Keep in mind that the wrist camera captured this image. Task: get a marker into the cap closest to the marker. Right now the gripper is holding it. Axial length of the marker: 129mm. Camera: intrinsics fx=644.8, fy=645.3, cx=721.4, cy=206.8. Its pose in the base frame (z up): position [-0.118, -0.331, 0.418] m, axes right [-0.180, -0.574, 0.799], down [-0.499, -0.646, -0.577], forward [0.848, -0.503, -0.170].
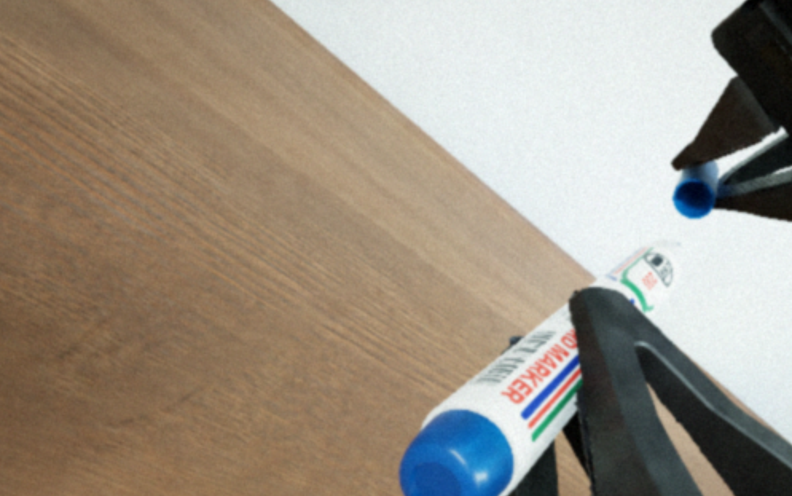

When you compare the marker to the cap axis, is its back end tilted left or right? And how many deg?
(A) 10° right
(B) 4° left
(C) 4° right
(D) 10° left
D
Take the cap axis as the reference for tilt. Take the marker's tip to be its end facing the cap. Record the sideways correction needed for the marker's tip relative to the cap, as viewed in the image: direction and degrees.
Left, 10°
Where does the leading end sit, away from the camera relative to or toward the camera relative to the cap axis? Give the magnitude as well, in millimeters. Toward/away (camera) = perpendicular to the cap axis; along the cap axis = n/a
8.0 mm away
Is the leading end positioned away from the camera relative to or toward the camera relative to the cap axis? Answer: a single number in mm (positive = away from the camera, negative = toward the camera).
8.0
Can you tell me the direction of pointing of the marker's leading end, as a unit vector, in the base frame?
[0.88, -0.47, 0.09]
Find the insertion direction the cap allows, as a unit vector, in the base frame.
[0.95, -0.29, 0.06]
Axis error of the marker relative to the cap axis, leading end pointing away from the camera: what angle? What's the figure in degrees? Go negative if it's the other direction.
5
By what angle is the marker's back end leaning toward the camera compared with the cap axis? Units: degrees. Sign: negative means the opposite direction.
5
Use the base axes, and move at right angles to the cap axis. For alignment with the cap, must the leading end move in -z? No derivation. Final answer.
no
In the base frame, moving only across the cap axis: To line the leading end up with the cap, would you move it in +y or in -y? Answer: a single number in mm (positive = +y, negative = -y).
4.1
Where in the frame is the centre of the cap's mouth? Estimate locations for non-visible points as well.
[693, 199]
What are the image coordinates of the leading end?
[678, 245]
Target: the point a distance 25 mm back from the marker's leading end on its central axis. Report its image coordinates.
[656, 267]
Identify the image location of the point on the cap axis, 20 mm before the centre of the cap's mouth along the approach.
[688, 218]
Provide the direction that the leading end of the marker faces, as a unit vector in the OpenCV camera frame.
[0.18, -0.19, 0.97]
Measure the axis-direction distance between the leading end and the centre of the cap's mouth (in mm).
25.7
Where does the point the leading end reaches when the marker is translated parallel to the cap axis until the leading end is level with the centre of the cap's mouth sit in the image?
[685, 218]
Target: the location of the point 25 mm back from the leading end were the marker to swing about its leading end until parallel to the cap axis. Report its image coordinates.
[668, 278]
